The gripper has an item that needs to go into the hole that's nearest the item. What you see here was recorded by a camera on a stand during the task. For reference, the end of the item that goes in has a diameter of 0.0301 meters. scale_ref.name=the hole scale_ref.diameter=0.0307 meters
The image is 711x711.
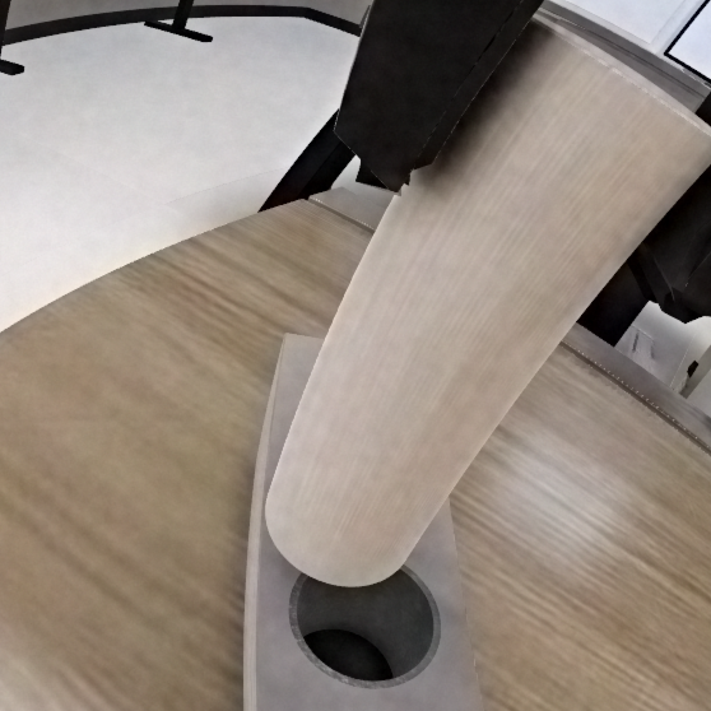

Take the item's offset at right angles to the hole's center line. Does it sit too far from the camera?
Yes.
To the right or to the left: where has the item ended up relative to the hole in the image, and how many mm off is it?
To the left, 12 mm
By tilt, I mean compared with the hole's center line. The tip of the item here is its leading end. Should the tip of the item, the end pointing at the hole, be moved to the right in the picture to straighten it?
Yes
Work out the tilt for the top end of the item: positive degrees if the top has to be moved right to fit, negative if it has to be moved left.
-4°
